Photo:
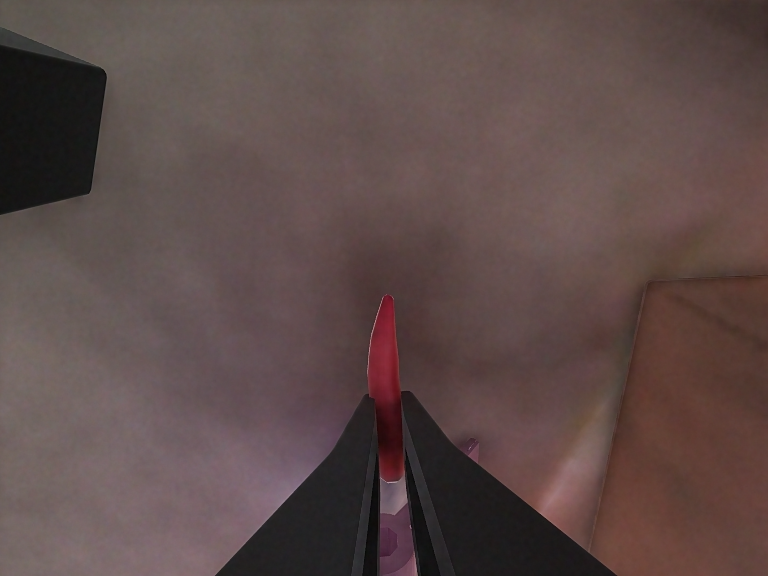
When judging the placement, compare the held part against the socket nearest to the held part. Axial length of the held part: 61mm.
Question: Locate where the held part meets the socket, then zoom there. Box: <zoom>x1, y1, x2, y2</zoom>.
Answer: <zoom>250, 276, 550, 576</zoom>
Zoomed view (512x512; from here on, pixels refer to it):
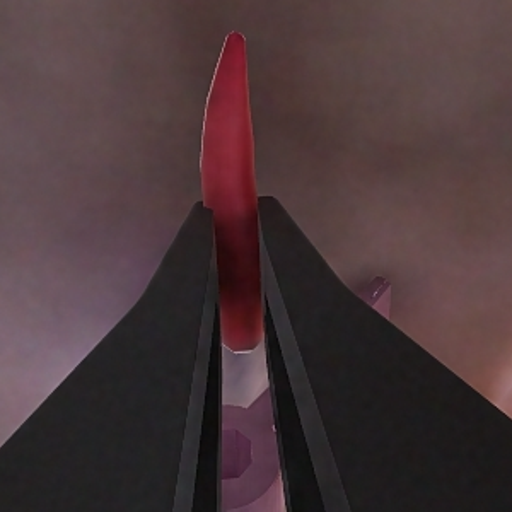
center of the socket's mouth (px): (226, 453)
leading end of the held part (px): (242, 345)
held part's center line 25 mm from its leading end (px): (235, 233)
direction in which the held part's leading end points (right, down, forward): [0.05, 0.91, 0.40]
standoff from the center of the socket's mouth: 31.1 mm
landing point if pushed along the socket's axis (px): (247, 467)
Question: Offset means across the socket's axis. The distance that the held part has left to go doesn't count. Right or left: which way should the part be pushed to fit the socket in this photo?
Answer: It should be pushed to the left.
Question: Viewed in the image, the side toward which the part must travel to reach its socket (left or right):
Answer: Left
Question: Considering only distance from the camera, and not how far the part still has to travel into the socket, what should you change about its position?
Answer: Move it farther from the camera
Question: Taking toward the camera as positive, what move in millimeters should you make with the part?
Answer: -3.1 mm
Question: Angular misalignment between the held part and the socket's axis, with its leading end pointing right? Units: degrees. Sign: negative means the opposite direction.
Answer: +1
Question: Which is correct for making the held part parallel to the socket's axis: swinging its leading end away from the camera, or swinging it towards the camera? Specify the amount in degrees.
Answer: 2° towards
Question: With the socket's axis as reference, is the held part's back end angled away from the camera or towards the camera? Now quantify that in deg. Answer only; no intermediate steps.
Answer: 2° towards
